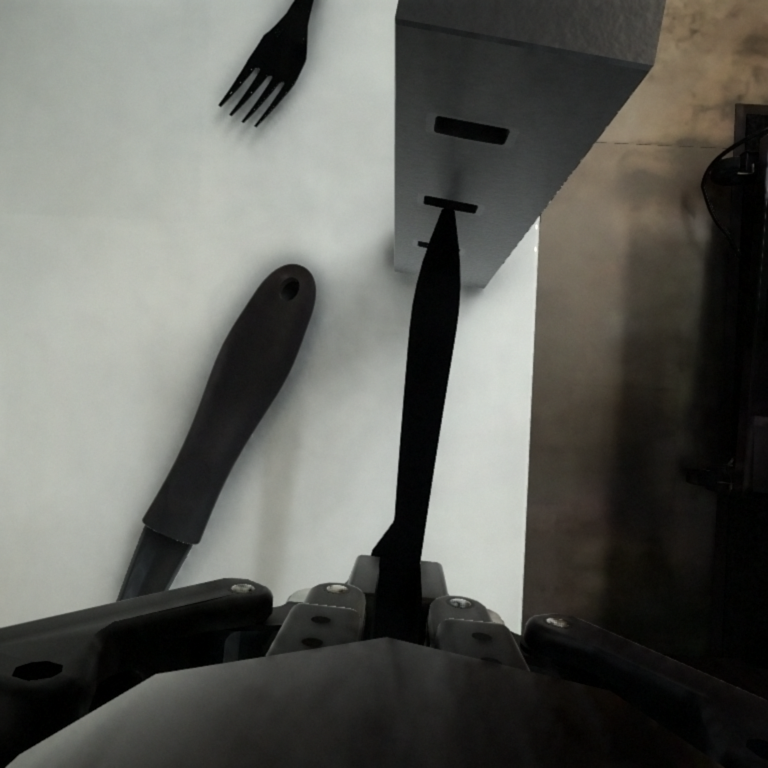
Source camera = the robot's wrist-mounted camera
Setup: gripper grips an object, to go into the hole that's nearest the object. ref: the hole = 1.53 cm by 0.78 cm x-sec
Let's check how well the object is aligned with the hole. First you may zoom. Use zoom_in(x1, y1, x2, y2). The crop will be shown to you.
zoom_in(350, 160, 510, 320)
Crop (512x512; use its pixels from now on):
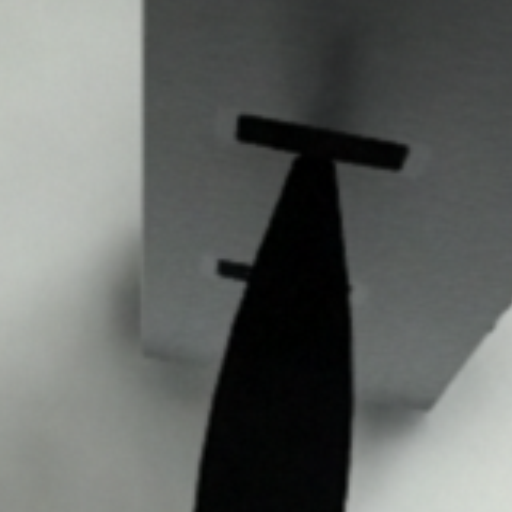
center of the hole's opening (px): (321, 143)
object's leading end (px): (313, 160)
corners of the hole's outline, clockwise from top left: (238, 112), (412, 145), (400, 174), (233, 142)
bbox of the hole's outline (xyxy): [233, 112, 412, 174]
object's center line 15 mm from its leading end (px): (294, 326)
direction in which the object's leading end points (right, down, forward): [0.12, -0.99, 0.05]
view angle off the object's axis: 71°
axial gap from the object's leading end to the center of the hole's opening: 1.4 mm
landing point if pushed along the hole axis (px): (316, 145)

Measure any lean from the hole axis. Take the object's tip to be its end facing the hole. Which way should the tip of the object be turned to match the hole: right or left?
Right

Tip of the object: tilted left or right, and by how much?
Left by 4°

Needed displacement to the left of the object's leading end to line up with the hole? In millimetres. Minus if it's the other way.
-0.3

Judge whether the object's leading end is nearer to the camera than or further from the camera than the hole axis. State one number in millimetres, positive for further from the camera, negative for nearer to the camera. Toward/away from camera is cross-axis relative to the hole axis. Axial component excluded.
0.6

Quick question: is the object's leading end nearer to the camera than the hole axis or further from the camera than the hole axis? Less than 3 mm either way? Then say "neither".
neither

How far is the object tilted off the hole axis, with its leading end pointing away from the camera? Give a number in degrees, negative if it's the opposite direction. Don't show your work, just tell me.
1
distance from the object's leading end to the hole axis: 0.7 mm
